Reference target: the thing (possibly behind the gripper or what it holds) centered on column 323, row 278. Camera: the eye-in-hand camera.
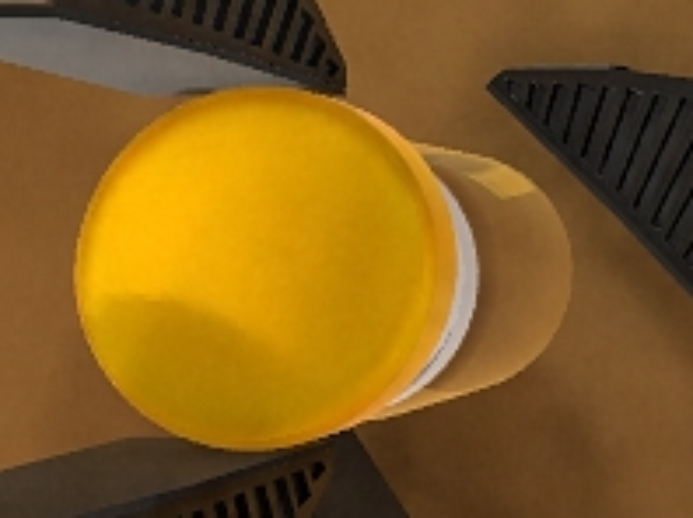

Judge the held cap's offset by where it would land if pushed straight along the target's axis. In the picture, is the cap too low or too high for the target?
It's too high in the picture.

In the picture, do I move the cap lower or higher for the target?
Move it lower in the picture.

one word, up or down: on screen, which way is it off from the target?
up
